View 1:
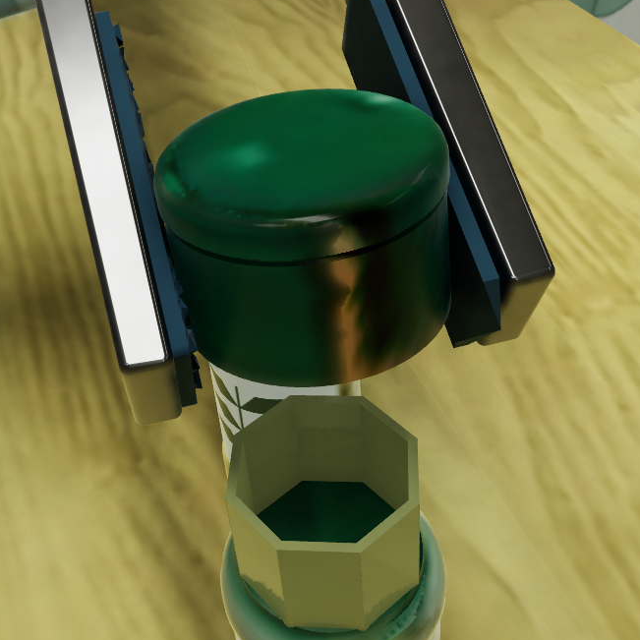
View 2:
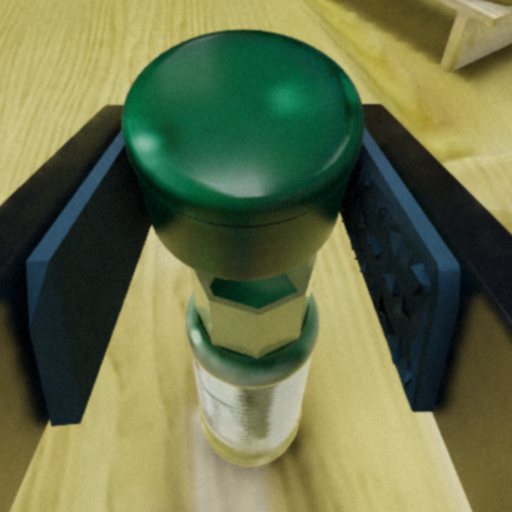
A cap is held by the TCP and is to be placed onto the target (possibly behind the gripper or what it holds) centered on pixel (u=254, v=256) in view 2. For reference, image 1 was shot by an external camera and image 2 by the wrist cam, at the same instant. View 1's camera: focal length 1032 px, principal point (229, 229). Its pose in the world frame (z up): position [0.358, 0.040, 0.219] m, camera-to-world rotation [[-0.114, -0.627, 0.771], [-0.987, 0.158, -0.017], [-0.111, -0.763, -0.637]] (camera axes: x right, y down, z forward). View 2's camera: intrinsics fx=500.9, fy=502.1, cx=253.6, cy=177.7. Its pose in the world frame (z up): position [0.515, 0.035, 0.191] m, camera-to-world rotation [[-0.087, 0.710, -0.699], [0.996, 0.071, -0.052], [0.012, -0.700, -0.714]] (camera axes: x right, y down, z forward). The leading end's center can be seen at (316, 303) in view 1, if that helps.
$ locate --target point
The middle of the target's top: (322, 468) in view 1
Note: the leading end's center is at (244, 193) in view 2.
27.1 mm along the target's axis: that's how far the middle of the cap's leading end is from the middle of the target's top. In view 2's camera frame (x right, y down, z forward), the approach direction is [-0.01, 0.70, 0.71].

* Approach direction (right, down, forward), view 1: [0.11, 0.76, 0.64]
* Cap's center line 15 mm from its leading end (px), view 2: (243, 139)
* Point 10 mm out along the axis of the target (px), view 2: (254, 229)
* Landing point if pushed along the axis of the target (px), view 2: (244, 277)
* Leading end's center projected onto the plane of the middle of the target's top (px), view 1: (326, 436)
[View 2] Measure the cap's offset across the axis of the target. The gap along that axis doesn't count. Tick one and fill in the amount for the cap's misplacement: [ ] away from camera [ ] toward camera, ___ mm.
Toward camera, 5.4 mm
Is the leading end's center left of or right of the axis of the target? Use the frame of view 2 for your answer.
Left
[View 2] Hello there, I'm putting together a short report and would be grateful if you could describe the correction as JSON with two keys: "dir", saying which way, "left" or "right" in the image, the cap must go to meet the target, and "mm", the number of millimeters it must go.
{"dir": "right", "mm": 2.2}
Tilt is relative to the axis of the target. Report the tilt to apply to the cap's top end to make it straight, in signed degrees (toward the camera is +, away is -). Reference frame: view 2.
-9°
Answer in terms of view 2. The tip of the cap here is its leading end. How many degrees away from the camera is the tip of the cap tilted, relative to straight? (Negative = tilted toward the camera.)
9°
